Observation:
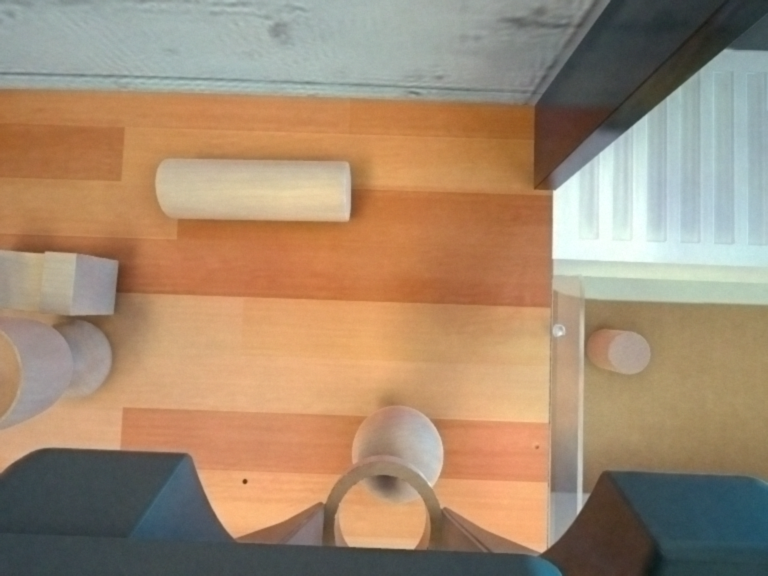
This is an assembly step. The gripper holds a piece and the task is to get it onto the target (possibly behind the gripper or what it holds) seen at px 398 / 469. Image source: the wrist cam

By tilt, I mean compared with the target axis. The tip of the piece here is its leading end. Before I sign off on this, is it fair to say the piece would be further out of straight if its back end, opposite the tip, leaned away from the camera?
No
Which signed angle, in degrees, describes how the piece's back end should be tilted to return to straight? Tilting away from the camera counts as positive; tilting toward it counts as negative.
+12°
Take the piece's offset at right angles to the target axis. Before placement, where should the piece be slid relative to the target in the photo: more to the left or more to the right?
It should be slid more to the right.
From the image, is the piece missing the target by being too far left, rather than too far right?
Yes
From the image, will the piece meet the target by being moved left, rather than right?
No
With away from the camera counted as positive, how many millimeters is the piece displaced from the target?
10.8 mm
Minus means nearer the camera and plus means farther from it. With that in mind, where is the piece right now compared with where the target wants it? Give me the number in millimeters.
+10.8 mm
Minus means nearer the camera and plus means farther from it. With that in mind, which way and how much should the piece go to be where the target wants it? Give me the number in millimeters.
-10.8 mm
